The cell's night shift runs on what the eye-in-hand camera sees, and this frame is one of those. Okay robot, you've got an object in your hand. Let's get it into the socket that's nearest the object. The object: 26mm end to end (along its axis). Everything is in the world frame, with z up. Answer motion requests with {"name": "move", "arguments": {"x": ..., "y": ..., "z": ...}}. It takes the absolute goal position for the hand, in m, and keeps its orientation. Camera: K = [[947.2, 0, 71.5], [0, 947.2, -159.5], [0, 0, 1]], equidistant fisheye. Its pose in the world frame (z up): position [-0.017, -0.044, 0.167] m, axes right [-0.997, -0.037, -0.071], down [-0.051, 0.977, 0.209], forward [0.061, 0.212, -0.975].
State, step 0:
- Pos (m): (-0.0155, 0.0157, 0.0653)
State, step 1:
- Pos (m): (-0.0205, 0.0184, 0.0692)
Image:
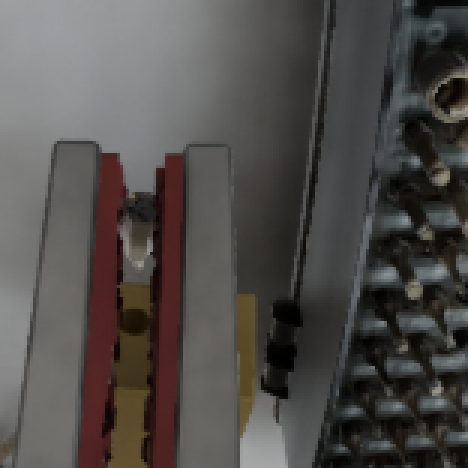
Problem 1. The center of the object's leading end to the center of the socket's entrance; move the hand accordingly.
{"name": "move", "arguments": {"x": -0.0212, "y": 0.0328, "z": 0.0655}}

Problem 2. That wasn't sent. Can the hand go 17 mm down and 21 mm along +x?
{"name": "move", "arguments": {"x": 0.0005, "y": 0.0184, "z": 0.0522}}
